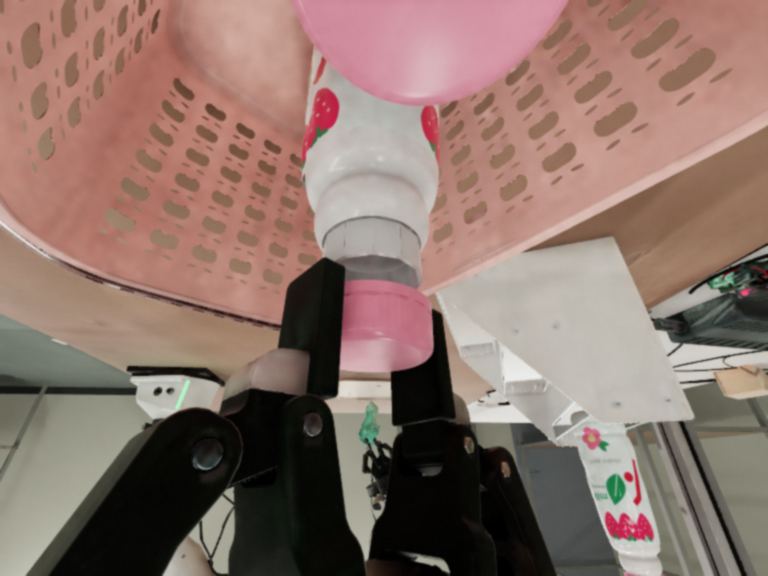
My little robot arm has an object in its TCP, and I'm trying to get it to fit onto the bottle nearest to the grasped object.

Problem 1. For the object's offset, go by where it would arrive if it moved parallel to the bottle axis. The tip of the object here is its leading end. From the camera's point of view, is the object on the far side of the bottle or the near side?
The far side
